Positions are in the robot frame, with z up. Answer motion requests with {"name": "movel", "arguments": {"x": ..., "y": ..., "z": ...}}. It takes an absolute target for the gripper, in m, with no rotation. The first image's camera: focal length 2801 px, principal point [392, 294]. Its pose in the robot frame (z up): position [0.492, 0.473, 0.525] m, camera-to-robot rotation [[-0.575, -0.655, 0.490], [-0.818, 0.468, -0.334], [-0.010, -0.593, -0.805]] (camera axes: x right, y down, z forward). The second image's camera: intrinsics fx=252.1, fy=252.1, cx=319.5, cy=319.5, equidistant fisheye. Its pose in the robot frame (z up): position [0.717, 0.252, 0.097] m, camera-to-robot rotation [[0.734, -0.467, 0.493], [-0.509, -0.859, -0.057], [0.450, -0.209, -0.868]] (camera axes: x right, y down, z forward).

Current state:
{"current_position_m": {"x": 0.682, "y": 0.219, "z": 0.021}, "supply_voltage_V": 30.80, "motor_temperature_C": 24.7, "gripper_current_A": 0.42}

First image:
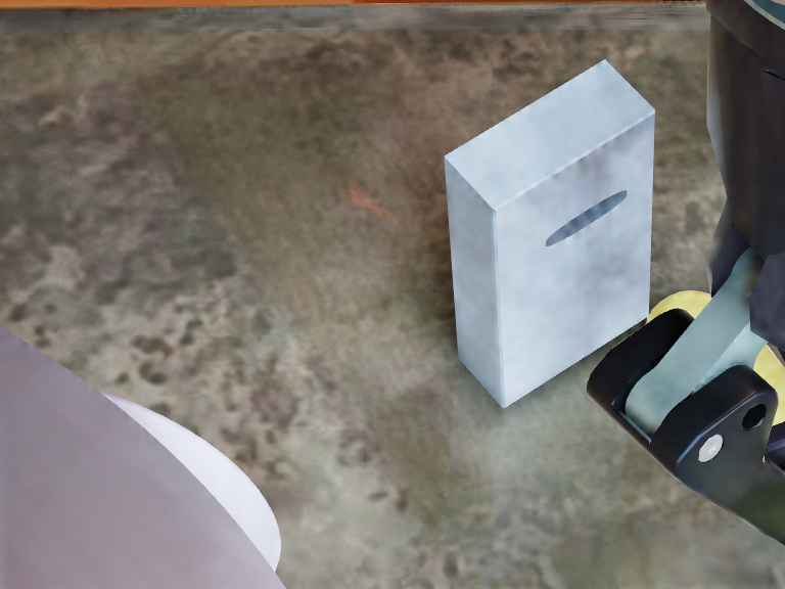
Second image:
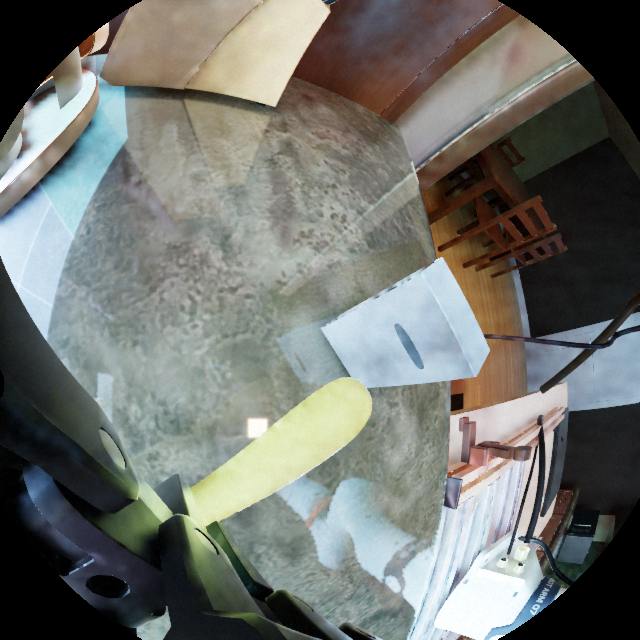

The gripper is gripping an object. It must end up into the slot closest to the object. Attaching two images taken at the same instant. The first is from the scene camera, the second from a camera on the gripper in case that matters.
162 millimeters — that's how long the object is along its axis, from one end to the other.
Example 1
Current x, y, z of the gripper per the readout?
{"x": 0.682, "y": 0.219, "z": 0.021}
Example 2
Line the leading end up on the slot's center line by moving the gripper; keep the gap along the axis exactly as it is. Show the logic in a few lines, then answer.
Now at {"x": 0.682, "y": 0.219, "z": 0.021}
Move by {"x": 0.000, "y": 0.002, "z": 0.004}
x: 0.682 + 0.000 = 0.682
y: 0.219 + 0.002 = 0.221
z: 0.021 + 0.004 = 0.025
So: {"name": "movel", "arguments": {"x": 0.682, "y": 0.221, "z": 0.025}}
